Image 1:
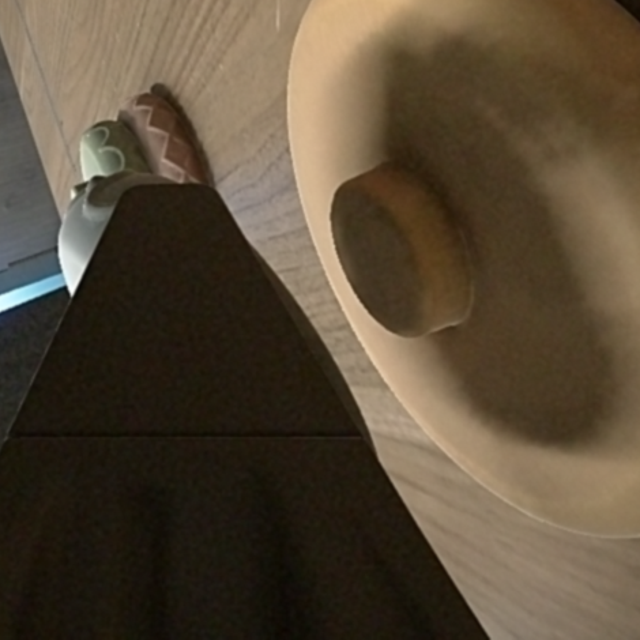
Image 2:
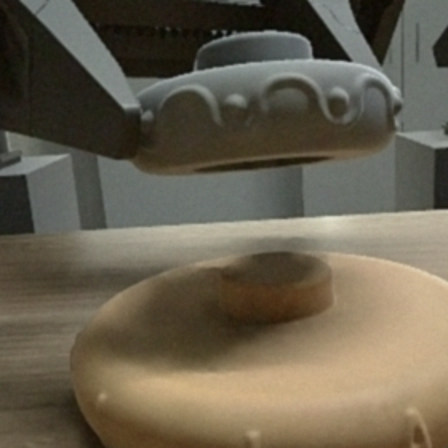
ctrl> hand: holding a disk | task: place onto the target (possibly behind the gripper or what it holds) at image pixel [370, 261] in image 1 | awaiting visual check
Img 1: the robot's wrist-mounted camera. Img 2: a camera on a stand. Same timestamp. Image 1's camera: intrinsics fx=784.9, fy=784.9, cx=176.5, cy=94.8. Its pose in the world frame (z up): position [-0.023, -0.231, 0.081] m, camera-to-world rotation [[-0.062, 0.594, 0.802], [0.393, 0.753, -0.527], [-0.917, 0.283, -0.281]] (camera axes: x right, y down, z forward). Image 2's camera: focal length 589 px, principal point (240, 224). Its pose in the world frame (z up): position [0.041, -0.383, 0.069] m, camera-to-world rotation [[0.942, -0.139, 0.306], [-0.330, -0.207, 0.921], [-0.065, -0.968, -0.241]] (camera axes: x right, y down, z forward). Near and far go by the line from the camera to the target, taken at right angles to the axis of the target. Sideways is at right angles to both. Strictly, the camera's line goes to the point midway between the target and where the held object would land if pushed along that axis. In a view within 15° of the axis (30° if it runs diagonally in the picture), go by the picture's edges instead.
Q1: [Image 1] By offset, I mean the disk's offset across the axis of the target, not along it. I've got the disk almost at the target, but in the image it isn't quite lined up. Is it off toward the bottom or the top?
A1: bottom

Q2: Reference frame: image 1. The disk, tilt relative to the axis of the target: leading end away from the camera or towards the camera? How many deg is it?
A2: 1° away

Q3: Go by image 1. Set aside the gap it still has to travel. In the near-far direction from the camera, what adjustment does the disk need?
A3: Move it farther from the camera.
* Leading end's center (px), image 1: (251, 339)
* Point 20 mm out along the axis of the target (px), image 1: (256, 307)
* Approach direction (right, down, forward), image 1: [0.92, -0.28, 0.28]
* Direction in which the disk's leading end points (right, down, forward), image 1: [0.82, -0.45, 0.35]
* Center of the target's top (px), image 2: (274, 265)
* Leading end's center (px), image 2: (263, 164)
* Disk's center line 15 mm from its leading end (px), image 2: (257, 97)
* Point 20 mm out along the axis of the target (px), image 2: (270, 179)
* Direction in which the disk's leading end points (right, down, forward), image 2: [0.09, 1.00, 0.04]
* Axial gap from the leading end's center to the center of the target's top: 22.8 mm
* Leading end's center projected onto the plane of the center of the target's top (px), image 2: (268, 261)
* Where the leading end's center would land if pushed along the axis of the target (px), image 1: (384, 284)

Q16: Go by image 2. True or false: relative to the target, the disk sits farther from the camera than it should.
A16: True

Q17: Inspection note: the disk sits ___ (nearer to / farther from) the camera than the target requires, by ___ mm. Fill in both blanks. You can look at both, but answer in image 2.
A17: Farther from, 3.8 mm
